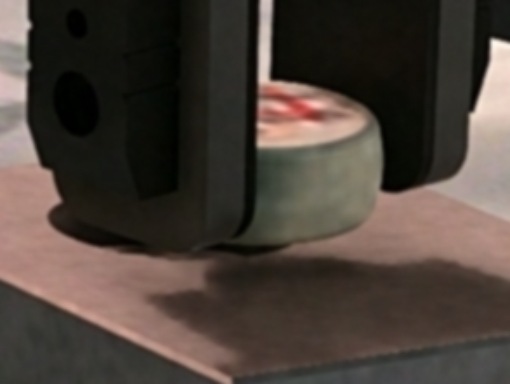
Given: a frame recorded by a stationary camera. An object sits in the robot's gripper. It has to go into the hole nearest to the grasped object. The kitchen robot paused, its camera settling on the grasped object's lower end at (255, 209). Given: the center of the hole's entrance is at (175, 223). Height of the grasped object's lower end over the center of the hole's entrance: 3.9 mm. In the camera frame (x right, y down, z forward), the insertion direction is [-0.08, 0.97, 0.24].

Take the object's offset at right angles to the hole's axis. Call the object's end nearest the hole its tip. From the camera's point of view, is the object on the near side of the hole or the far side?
The near side.
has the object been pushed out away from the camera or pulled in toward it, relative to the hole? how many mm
pulled in toward the camera, 7.2 mm
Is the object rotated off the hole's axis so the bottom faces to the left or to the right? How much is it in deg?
Right, 1°
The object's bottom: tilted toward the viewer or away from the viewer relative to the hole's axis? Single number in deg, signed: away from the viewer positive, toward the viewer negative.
3
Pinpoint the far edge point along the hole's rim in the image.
(178, 189)
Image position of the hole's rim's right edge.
(303, 231)
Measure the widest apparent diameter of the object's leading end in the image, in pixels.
240 px
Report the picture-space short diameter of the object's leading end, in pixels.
77 px
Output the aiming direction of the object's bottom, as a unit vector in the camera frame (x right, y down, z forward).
[-0.06, 0.95, 0.30]
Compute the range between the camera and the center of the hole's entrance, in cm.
56.8 cm
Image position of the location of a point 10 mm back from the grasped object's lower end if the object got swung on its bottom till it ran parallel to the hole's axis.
(261, 112)
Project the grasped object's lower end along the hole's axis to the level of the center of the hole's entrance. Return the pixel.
(253, 247)
